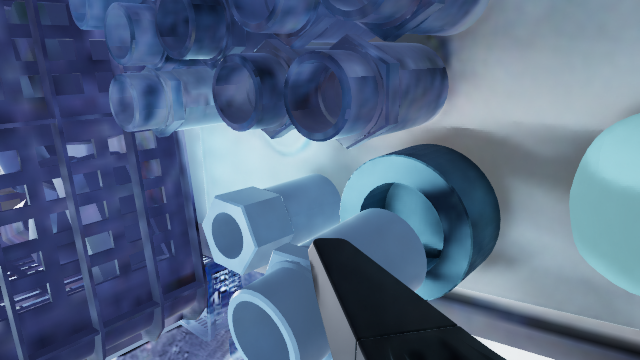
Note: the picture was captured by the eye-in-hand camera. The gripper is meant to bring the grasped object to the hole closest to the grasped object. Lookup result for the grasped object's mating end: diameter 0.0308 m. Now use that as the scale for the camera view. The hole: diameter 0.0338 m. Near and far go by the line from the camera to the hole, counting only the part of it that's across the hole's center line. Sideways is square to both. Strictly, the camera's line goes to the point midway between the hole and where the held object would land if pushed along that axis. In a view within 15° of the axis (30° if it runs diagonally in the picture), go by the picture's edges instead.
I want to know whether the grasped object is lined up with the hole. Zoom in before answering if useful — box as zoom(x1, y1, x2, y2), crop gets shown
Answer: zoom(250, 70, 540, 360)
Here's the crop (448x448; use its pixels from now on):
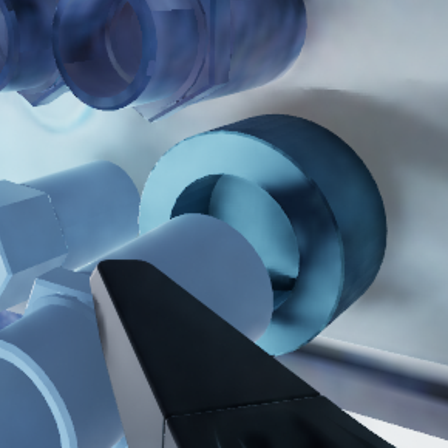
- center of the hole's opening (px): (229, 246)
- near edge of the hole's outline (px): (285, 213)
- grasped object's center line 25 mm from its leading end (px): (136, 331)
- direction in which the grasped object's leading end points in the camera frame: [0.65, -0.27, 0.70]

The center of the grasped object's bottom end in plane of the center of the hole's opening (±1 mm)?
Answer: no
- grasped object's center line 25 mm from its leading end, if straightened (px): (137, 324)
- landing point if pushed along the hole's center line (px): (238, 263)

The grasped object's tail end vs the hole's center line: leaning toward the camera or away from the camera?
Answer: away

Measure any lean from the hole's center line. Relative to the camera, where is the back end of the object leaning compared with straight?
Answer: Away from the camera

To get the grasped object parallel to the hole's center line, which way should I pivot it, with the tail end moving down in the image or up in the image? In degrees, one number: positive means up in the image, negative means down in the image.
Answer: 3

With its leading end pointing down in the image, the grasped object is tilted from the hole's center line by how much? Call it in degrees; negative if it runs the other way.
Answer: -3
